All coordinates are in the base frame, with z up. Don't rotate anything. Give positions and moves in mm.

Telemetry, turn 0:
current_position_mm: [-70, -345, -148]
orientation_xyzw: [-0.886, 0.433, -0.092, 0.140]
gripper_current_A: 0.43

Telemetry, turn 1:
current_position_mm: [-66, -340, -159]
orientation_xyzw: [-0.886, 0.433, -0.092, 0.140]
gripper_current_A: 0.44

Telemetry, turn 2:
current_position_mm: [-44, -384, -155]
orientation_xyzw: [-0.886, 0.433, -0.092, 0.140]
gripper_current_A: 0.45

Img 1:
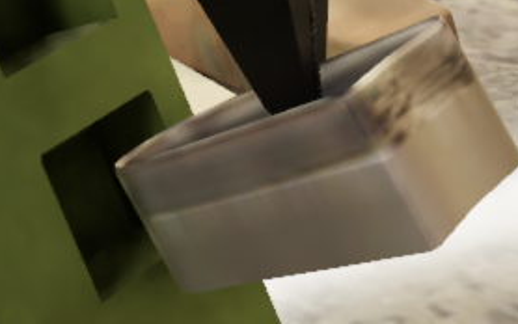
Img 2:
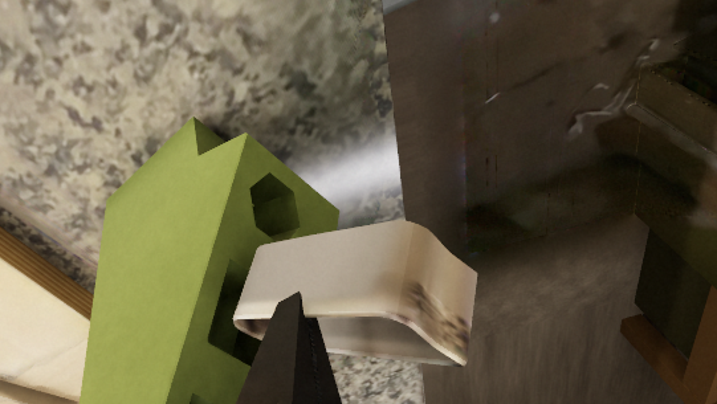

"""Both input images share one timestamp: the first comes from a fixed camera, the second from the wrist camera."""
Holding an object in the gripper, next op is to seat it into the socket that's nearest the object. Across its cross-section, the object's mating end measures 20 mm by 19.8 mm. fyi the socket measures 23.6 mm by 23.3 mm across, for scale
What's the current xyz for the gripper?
[-44, -384, -155]

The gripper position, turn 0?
[-70, -345, -148]

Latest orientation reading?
[-0.886, 0.433, -0.092, 0.140]

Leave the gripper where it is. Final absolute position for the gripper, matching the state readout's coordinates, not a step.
[-44, -384, -155]
